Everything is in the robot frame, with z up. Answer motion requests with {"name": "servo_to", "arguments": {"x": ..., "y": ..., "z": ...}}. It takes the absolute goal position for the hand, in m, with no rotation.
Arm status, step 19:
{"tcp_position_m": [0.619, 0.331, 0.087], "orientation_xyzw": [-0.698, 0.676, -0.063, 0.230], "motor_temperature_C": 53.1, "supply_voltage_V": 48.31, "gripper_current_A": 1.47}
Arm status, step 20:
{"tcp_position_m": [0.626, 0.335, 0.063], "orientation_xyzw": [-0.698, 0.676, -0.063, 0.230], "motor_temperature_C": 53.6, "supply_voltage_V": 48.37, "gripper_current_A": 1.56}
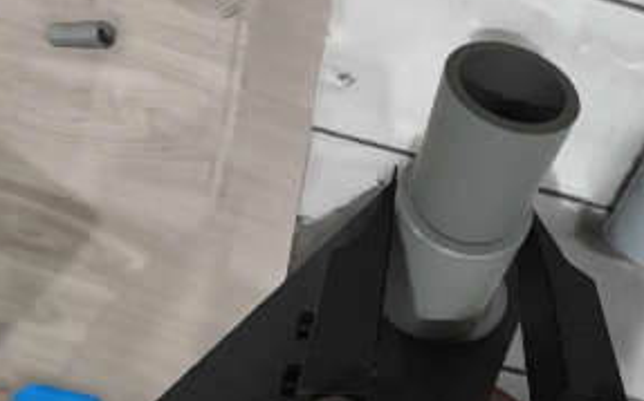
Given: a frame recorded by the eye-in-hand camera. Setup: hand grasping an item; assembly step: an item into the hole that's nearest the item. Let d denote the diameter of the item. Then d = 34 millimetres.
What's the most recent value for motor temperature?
53.6 C
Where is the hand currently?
[0.626, 0.335, 0.063]
